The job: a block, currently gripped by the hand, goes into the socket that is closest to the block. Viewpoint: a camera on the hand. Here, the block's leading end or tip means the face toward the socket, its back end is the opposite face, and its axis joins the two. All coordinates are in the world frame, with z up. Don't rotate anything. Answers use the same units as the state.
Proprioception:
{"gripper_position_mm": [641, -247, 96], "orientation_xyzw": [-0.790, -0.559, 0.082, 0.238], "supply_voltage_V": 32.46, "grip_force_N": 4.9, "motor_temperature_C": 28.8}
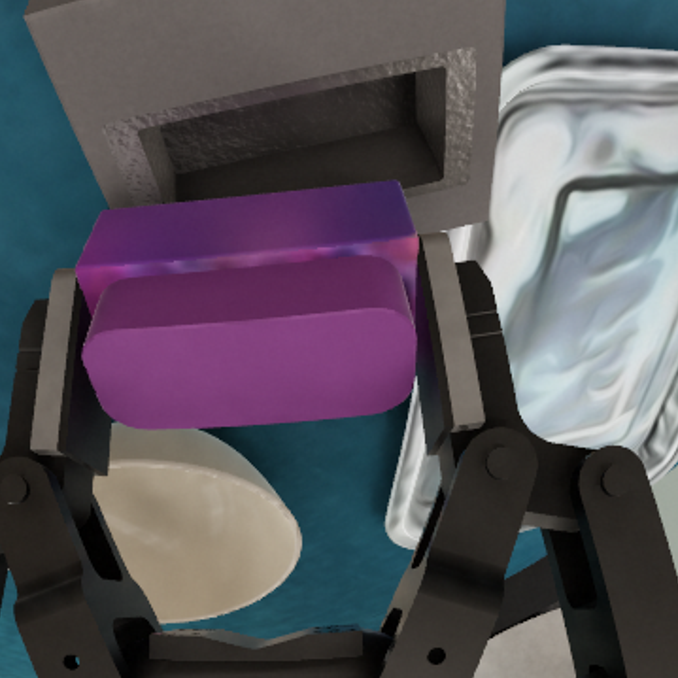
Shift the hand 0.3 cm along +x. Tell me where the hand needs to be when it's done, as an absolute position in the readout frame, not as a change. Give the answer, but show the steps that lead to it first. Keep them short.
Now at [641, -247, 96]
Move by [3, 0, 0]
x: 641 + 3 = 644
y: -247 + 0 = -247
z: 96 + 0 = 96
Answer: [644, -247, 96]
